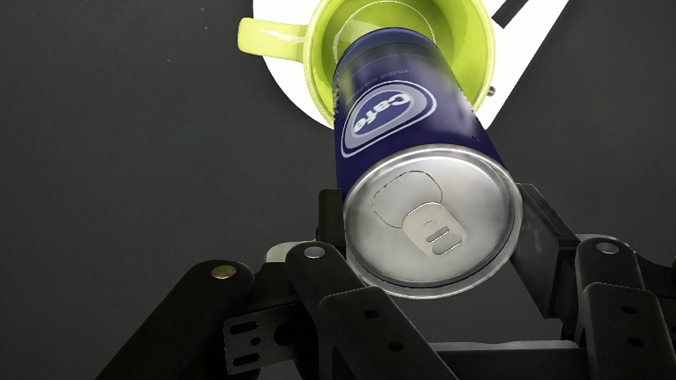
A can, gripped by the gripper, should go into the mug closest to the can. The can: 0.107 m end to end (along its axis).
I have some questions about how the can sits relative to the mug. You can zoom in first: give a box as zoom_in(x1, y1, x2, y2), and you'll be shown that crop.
zoom_in(160, 0, 500, 340)
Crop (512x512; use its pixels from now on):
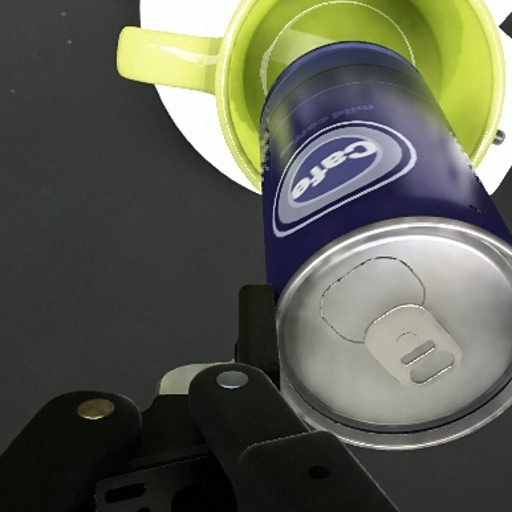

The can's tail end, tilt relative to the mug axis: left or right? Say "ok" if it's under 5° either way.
ok

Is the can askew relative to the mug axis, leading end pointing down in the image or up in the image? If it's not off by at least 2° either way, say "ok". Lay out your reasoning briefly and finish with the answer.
Leading end at (347, 127)
50 mm back along its center line: (369, 206)
If it were straight, that would be at (362, 145)
The difference has a component of 61.9 px down in the image
At about 4.28 px/mm, that's 61.9 / 4.28 = 14.5 mm
Its tail end leans asin(14.5 / 50) = 17° that way, so its leading end points up in the image
Final answer: Up

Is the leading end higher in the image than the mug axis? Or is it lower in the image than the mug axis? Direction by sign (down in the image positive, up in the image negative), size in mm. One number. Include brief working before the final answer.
Leading end at (347, 127), mug at (360, 89)
Gap along the axis ≈ 10.3 mm
Pushed straight in, it lands at (344, 124)
Its miss has a component of 35.3 px down in the image
Scale that way ≈ 3.46 px/mm
Offset = 35.3 / 3.46 = 10.2 mm
Final answer: +10.2

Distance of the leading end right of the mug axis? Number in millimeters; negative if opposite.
-4.4

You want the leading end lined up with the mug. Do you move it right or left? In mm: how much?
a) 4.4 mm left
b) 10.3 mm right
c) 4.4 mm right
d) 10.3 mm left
c
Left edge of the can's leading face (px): (259, 128)
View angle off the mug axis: 5°
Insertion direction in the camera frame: [0.02, -0.26, 0.97]
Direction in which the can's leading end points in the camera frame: [-0.03, -0.53, 0.85]
